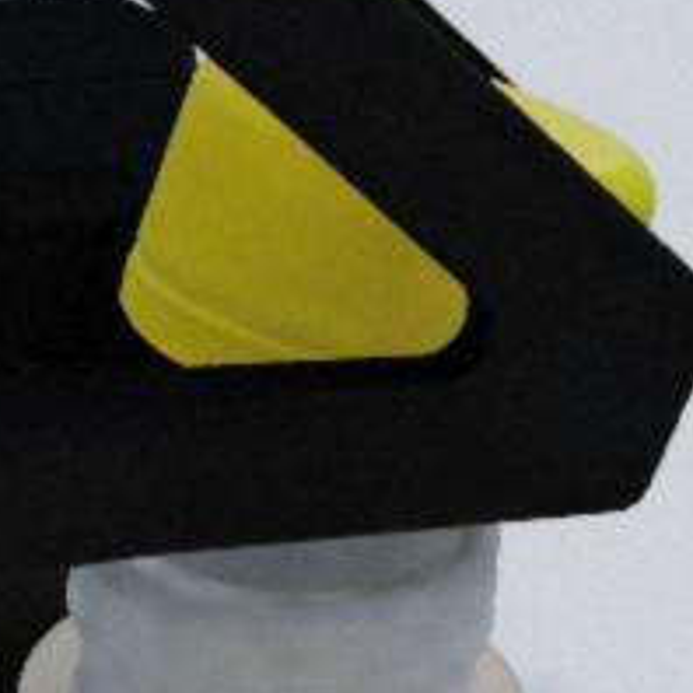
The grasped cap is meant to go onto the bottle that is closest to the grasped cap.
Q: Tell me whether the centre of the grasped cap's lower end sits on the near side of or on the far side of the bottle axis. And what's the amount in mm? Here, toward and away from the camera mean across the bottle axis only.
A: 4.4 mm to the far side

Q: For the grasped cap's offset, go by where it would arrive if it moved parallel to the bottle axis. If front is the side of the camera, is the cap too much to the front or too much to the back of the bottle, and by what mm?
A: Too much to the back, 4.4 mm.

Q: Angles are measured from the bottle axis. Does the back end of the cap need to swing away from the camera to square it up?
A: No

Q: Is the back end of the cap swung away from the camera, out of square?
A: Yes

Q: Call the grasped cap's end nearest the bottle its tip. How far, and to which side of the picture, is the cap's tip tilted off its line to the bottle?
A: 12° to the left

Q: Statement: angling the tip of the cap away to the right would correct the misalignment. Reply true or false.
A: true

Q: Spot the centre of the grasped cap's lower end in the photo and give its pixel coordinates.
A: [355, 373]

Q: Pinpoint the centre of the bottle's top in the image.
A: [288, 495]

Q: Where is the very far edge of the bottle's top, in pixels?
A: [295, 391]

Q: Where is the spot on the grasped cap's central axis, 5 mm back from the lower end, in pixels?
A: [378, 298]

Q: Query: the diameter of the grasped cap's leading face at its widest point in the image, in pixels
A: 498

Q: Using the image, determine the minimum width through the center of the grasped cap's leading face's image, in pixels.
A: 119

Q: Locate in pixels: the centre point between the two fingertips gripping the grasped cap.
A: [610, 325]

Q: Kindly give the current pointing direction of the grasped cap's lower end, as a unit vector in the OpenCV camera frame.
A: [-0.28, 0.93, 0.21]

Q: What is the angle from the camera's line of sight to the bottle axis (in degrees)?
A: 59

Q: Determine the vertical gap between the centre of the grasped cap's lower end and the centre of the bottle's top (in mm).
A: 6.5

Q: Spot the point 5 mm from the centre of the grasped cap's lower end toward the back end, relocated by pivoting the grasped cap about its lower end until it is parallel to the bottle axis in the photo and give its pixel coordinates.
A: [360, 303]

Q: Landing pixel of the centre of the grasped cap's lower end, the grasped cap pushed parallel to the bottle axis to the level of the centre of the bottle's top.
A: [349, 462]
